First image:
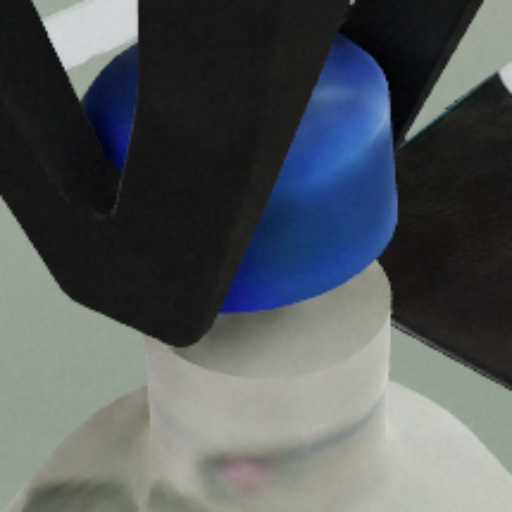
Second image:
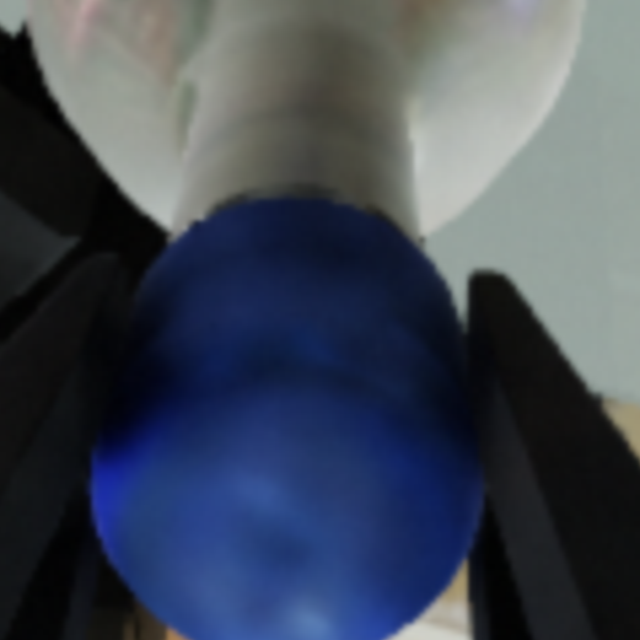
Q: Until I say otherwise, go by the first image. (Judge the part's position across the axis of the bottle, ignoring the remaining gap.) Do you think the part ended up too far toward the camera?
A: No

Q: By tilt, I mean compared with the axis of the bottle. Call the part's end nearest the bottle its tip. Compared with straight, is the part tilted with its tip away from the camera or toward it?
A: It's tilted with its tip toward the camera.

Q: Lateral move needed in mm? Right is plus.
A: 2 mm

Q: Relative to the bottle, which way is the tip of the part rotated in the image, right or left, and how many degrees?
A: Right, 5 degrees

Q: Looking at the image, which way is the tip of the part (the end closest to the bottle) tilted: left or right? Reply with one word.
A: right
